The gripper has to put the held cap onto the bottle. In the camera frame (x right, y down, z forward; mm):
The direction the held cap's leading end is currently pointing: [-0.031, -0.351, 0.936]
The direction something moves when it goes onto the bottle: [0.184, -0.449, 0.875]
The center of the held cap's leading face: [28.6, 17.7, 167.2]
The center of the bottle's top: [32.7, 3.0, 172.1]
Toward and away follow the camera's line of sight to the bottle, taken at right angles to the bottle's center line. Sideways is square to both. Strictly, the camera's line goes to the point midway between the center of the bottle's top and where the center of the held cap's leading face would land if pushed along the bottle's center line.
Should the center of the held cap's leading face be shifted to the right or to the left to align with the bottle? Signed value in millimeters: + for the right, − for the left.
2
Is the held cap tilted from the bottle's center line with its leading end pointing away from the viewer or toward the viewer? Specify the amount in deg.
away, 6°
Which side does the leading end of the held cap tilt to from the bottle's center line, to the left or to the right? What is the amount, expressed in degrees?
left, 13°
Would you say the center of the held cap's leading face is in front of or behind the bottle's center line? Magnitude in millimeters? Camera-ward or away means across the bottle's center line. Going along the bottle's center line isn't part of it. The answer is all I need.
behind, 11 mm
